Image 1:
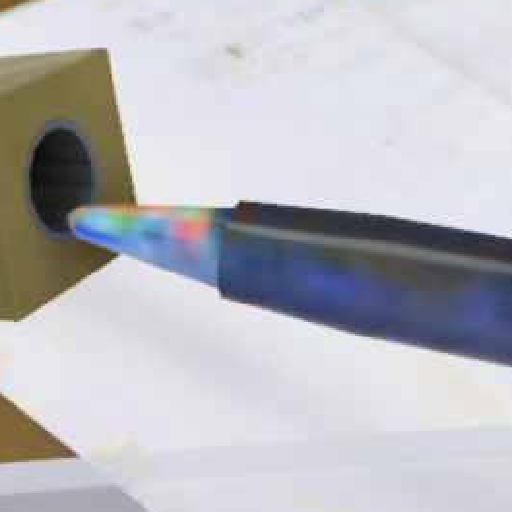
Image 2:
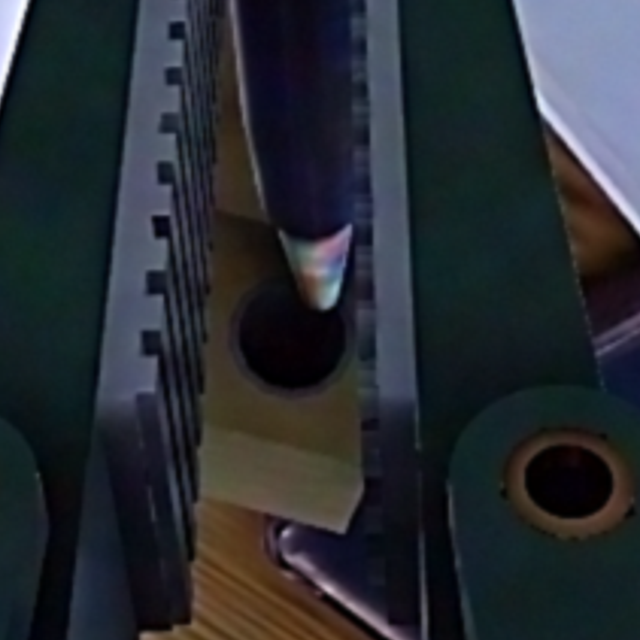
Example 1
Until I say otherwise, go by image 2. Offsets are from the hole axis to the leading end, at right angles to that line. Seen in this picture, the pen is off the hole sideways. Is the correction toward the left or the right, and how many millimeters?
Toward the left, 2.2 mm
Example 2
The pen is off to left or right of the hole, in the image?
Right
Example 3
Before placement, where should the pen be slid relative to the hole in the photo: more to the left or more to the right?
It should be slid more to the left.
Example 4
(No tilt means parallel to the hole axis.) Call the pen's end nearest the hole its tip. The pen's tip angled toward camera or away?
toward
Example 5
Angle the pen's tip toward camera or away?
away
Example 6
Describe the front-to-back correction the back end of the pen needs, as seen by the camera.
Leaning toward the camera
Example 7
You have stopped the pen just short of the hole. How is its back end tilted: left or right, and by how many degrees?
Left, 11°
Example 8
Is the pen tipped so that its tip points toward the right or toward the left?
Its tip points toward the right.
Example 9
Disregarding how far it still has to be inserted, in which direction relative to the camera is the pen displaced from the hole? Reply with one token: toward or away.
away
